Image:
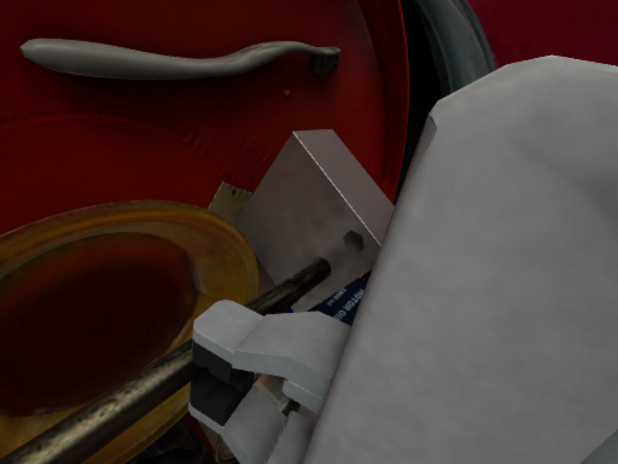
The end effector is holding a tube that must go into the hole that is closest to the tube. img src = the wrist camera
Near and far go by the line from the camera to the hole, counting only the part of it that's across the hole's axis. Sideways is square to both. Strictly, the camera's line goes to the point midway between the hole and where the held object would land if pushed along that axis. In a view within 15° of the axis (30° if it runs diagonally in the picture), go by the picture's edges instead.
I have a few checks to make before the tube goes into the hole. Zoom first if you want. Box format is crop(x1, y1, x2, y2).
crop(250, 210, 380, 340)
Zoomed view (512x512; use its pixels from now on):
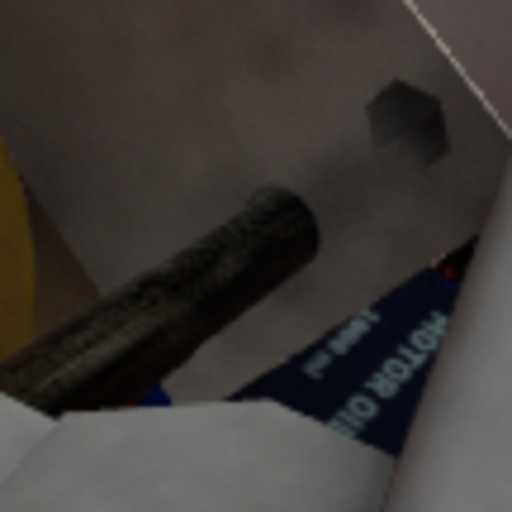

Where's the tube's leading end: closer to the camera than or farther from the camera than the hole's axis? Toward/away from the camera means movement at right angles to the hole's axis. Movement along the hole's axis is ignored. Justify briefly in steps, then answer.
Leading end at (289, 227), hole at (282, 226)
Gap along the axis ≈ 2.7 mm
Pushed straight in, it lands at (300, 220)
Its miss has a component of 19.1 px closer to the camera
Scale that way ≈ 4.9 px/mm
Offset = 19.1 / 4.9 = 3.9 mm
Answer: closer

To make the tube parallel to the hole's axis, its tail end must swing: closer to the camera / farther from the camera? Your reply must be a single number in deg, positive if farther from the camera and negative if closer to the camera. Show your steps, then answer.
If it were straight, the tube would be seen about 45° from end-on
It's seen about 46° from end-on
Its tail end leans 46 - 45 = 1° farther from the camera, so its leading end points closer to the camera
Answer: -1
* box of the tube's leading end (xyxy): [258, 189, 323, 264]
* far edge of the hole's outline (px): (256, 243)
